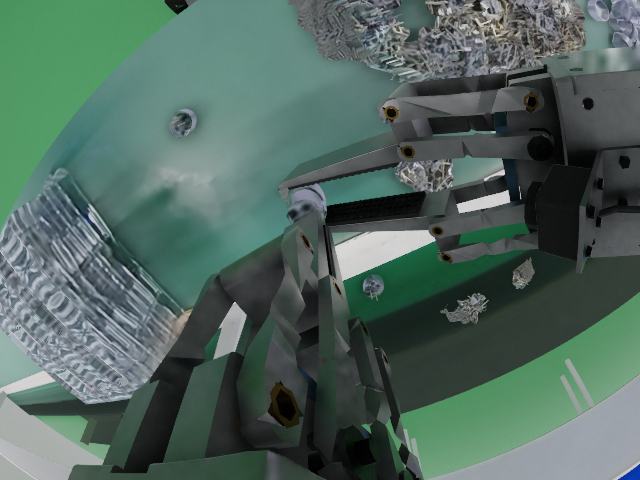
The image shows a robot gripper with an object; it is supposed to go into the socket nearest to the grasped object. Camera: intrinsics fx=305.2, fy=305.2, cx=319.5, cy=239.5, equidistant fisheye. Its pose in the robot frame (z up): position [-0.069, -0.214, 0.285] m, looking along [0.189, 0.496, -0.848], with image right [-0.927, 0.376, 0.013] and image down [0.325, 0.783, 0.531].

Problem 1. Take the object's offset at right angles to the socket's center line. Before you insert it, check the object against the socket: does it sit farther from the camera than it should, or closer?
Farther

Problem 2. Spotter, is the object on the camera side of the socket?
No

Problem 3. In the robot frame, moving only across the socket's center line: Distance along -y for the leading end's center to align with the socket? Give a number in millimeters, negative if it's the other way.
+3.3

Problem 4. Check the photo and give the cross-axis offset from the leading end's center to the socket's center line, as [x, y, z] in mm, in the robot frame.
[-1.4, -3.3, 0.0]

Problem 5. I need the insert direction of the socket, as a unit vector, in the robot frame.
[0.00, 0.00, -1.00]
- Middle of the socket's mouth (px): [306, 207]
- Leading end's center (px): [306, 218]
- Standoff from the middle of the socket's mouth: 6.8 mm
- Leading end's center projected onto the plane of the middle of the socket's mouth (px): [306, 213]
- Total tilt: 7°
